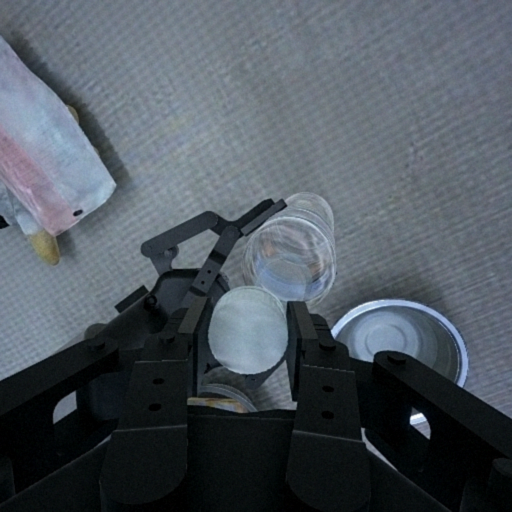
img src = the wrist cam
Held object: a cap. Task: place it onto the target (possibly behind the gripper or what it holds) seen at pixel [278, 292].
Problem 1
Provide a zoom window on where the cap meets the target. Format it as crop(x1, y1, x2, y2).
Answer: crop(190, 220, 360, 390)
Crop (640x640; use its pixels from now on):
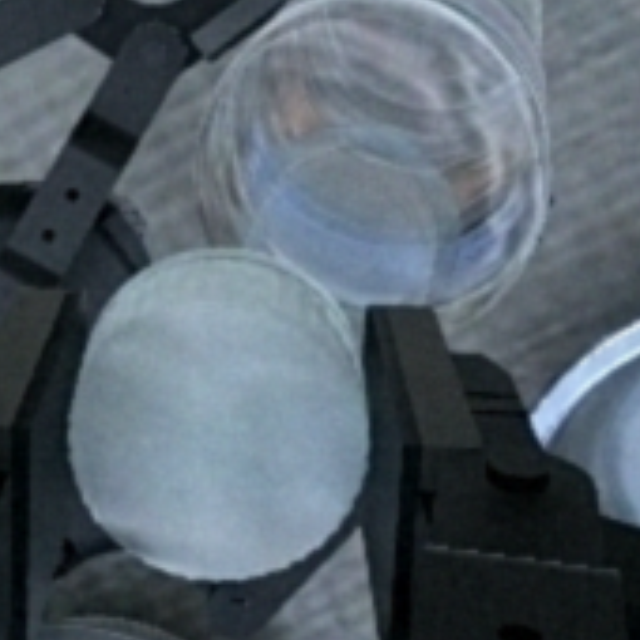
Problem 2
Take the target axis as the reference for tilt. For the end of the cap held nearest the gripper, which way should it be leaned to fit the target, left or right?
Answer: left
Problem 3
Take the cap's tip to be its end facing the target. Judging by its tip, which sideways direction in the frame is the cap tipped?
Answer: Left
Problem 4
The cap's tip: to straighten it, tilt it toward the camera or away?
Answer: Toward, by 6°.
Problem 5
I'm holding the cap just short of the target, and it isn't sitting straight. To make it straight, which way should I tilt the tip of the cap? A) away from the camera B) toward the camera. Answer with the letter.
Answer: B
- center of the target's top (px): (334, 272)
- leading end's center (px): (222, 383)
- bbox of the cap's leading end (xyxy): [83, 247, 362, 514]
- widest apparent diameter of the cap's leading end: 280 px
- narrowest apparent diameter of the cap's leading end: 266 px
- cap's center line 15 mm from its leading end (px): (216, 440)
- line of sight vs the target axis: 22°
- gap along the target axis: 37.5 mm
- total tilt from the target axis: 9°
